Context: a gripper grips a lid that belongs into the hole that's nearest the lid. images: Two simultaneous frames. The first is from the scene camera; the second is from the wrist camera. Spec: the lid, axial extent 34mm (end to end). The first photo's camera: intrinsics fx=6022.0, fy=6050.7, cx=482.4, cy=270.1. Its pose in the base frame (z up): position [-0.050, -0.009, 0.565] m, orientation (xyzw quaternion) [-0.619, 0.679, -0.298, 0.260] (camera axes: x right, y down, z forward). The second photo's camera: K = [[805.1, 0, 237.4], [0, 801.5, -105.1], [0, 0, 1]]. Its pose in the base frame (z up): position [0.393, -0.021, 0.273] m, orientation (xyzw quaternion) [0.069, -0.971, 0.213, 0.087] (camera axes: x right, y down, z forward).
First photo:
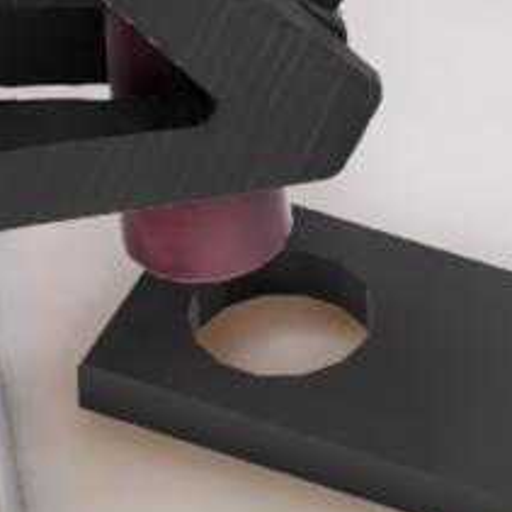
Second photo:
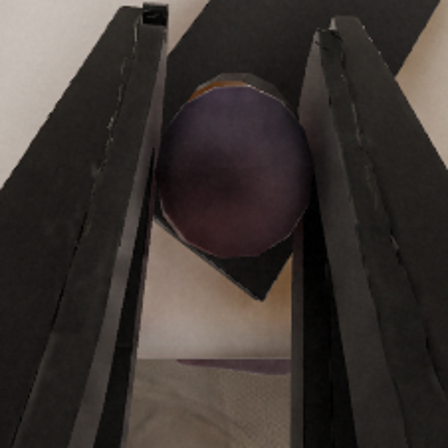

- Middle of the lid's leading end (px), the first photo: (207, 238)
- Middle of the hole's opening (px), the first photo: (281, 312)
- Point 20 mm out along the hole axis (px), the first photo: (279, 159)
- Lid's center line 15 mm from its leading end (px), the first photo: (194, 109)
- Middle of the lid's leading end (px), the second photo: (220, 182)
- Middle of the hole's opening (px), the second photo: (239, 137)
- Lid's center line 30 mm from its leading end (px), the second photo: (233, 169)
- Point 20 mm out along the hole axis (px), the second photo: (273, 115)
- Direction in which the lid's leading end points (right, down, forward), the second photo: [-0.06, 0.37, 0.93]
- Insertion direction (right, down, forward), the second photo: [-0.20, 0.40, 0.89]
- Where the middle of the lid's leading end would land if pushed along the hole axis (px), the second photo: (211, 186)
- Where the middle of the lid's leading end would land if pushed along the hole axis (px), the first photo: (208, 293)

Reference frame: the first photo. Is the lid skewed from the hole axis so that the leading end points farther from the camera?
No

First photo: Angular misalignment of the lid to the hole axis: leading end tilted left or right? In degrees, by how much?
Right, 4°

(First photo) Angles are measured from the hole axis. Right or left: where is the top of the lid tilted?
left

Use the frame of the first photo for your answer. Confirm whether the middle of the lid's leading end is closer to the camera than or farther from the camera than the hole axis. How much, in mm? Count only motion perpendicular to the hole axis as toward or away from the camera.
Farther, 3 mm
